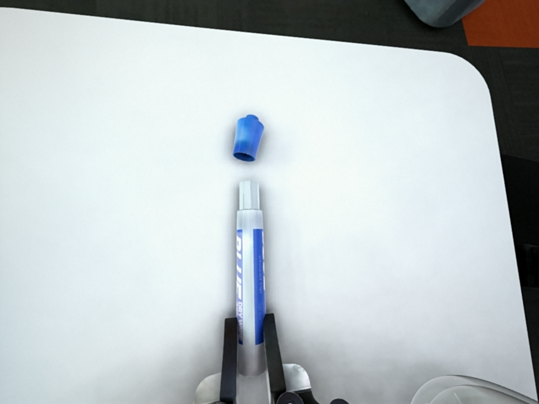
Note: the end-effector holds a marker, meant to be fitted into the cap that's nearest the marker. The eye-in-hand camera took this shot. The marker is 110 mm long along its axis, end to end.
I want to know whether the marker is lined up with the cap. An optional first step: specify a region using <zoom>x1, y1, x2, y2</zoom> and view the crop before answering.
<zoom>190, 120, 330, 260</zoom>
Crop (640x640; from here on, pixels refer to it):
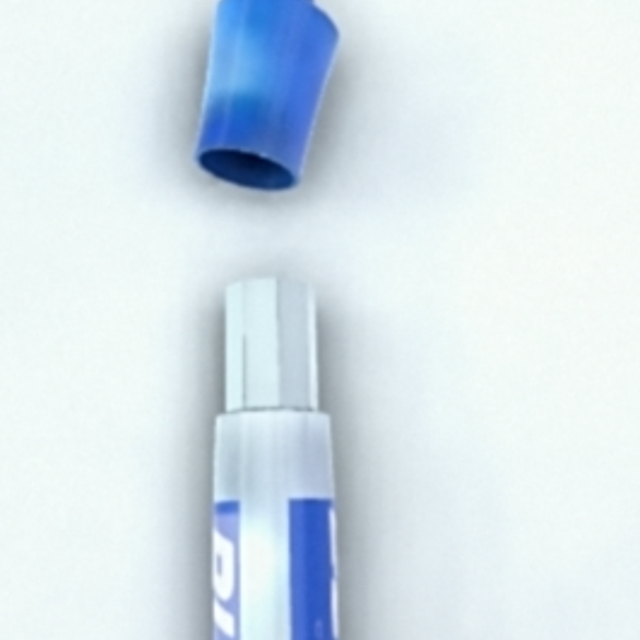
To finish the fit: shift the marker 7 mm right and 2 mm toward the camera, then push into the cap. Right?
No. That move goes the wrong way. Swing the marker's tail end 12 deg left, pivoting on its leading end. Shift the marker 7 mm left and 2 mm toward the camera. Then slide it straight in.
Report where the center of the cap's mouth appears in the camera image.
(246, 169)
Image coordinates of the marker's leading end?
(270, 289)
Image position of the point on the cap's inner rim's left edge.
(198, 158)
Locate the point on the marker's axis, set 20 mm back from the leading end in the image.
(272, 425)
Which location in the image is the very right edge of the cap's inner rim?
(295, 181)
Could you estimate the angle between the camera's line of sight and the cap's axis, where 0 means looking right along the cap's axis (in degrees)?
70
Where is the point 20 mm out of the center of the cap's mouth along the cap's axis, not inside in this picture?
(218, 300)
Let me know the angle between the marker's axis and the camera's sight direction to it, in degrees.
75
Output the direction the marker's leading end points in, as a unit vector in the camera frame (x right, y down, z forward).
[-0.03, -0.99, 0.16]
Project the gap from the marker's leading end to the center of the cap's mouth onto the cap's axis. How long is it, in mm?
16 mm
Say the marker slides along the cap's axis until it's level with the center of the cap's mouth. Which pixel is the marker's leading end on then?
(292, 184)
